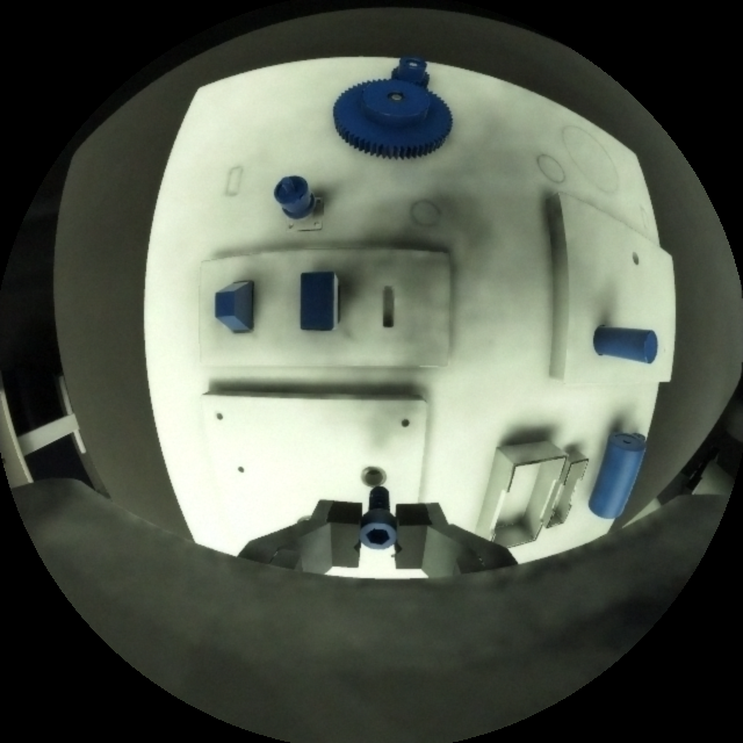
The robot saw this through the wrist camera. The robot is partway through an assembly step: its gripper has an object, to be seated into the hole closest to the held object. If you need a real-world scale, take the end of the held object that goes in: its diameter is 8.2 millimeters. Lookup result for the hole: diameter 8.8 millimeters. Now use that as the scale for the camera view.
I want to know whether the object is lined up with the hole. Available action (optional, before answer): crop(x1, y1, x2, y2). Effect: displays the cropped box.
crop(300, 430, 420, 550)
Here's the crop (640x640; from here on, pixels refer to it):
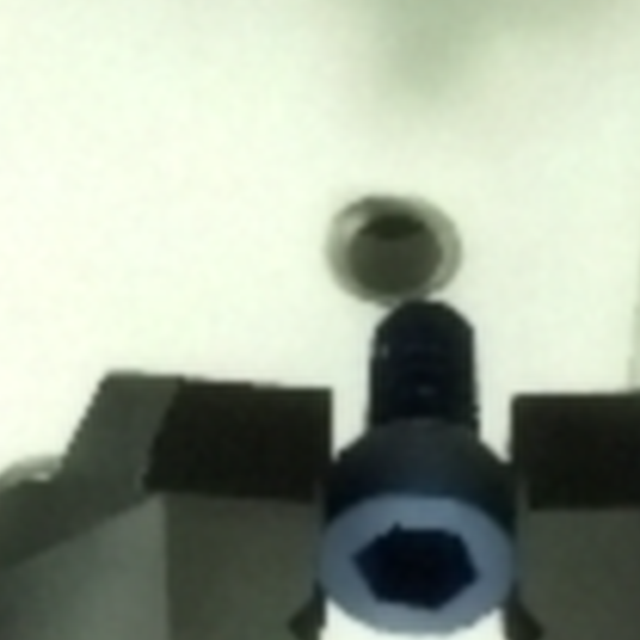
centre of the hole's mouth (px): (394, 255)
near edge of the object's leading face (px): (420, 296)
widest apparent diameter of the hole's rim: 97 px
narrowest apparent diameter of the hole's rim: 78 px
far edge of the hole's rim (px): (397, 294)
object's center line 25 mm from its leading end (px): (414, 537)
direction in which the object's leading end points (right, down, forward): [0.05, -0.08, 1.00]
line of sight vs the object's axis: 31.4°
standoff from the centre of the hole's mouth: 19.1 mm
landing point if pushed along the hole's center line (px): (412, 216)
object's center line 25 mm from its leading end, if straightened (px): (443, 562)
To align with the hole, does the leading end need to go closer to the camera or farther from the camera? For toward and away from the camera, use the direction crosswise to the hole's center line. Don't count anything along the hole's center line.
farther
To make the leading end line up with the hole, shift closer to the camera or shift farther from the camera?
farther
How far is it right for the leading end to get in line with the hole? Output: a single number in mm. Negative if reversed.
-1.9
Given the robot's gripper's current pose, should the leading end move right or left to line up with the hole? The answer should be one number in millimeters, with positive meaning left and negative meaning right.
+1.9
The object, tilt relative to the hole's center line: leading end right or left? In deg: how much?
right, 3.9°
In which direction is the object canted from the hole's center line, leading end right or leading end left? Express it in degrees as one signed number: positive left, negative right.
-3.9
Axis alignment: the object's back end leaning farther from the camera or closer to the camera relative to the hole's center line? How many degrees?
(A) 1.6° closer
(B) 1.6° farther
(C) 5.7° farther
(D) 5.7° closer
D
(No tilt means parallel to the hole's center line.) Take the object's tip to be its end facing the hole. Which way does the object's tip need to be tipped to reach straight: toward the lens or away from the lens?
Toward the lens, by 5.7°.
